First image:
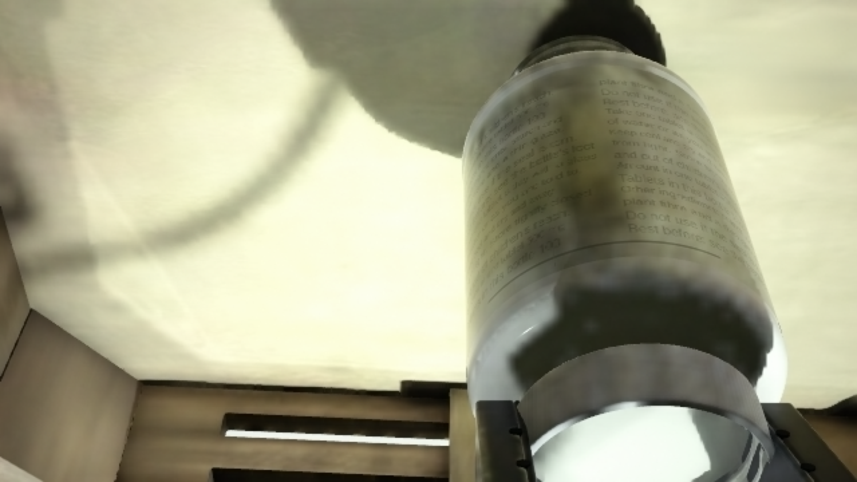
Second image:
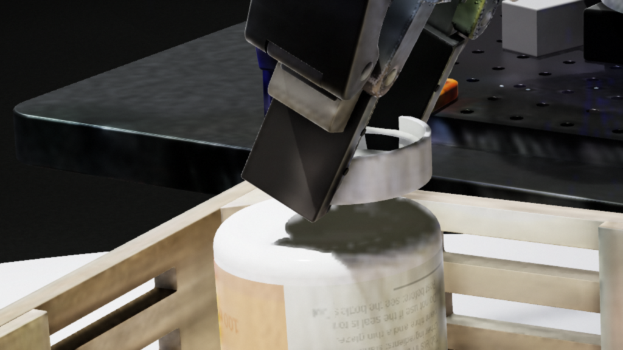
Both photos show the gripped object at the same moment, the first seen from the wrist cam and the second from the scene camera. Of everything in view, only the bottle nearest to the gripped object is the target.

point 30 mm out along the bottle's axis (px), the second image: [318, 100]
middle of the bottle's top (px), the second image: [325, 219]
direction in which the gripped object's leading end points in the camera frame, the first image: [0.02, -0.66, 0.75]
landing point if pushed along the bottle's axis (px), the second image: [352, 220]
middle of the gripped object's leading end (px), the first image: [634, 426]
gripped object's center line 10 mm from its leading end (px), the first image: [642, 478]
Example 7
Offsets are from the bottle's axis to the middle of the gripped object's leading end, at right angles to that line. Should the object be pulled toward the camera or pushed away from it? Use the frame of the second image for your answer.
pushed
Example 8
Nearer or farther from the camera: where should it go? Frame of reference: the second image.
farther
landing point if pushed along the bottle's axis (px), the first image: [625, 377]
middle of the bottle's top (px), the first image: [628, 402]
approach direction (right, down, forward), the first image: [0.02, -0.66, 0.75]
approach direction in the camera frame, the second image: [0.06, 0.95, 0.29]
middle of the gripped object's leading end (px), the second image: [349, 180]
